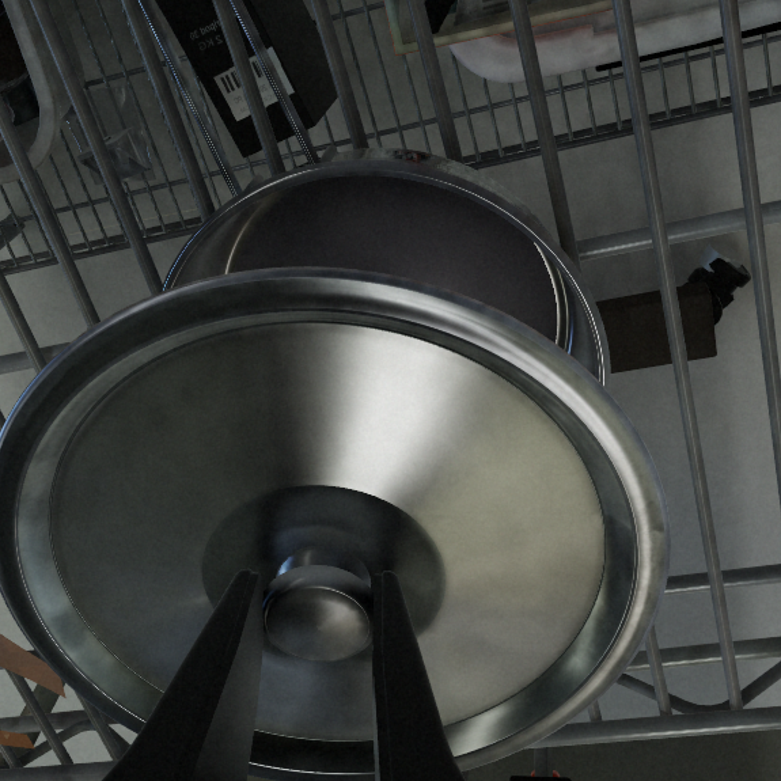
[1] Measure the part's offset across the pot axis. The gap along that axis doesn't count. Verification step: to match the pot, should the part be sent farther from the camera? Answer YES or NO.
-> YES
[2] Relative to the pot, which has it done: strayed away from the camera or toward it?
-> toward
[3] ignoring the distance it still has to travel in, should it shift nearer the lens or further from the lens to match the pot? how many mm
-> further from the lens, 9 mm
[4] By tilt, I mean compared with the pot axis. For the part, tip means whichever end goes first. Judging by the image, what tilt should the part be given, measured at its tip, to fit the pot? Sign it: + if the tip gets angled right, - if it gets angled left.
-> 6°
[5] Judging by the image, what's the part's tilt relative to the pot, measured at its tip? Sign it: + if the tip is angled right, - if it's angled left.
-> -6°
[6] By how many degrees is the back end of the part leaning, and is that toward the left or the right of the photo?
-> 6°, toward the right.
